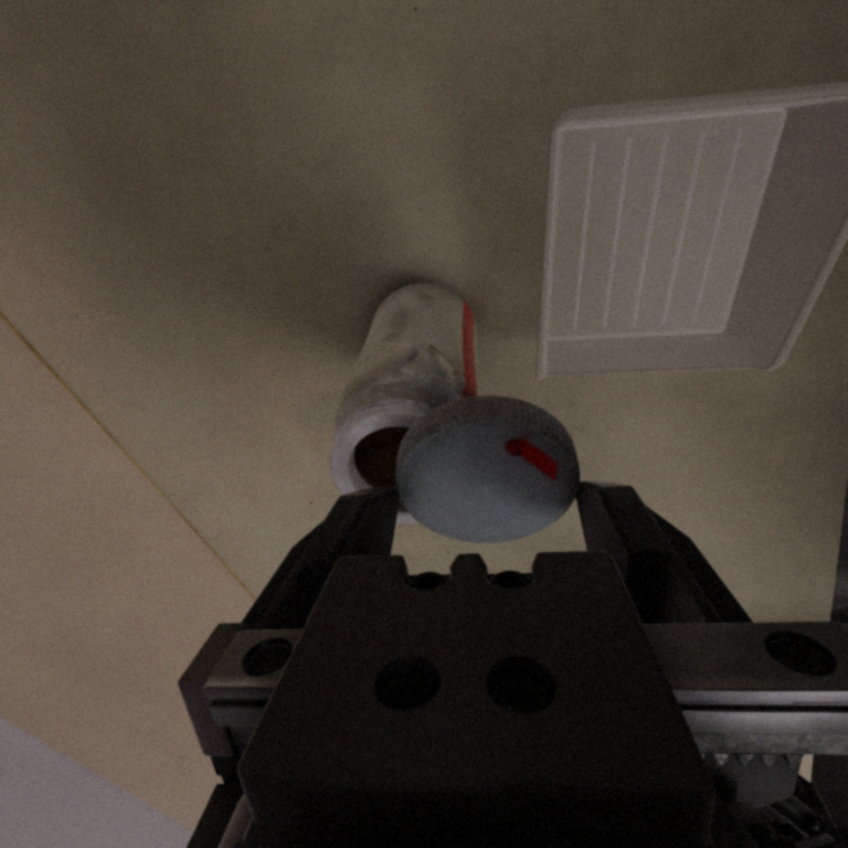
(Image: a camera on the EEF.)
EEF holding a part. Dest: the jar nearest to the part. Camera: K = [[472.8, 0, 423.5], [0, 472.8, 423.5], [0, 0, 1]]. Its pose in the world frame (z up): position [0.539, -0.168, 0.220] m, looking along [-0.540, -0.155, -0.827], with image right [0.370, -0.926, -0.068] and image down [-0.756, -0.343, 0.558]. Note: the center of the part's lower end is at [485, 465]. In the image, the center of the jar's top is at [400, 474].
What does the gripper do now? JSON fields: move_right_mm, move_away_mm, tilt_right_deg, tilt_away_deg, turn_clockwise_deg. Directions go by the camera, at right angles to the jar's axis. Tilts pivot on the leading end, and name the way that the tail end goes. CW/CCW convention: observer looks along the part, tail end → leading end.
{"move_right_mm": -25.0, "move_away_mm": 8.2, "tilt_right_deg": 0, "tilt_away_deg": -5, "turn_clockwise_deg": 0}

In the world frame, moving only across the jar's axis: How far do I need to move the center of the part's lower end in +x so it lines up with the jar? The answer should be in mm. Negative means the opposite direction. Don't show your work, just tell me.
-16.4

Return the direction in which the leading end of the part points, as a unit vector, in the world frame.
[0.09, 0.04, -1.00]

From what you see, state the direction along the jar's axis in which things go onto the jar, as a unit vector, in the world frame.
[0.00, 0.00, -1.00]

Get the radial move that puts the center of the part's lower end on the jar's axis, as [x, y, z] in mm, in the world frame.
[-16.4, 20.6, 0.0]
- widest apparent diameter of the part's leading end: 178 px
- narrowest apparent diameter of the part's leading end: 127 px
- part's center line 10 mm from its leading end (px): [486, 491]
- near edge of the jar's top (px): [399, 413]
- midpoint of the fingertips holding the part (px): [486, 484]
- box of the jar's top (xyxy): [330, 413, 470, 524]
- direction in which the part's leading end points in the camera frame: [0.07, -0.63, 0.77]
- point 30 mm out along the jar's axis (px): [387, 550]
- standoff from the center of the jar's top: 3.5 mm
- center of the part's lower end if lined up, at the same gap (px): [398, 481]
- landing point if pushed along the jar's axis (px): [484, 458]
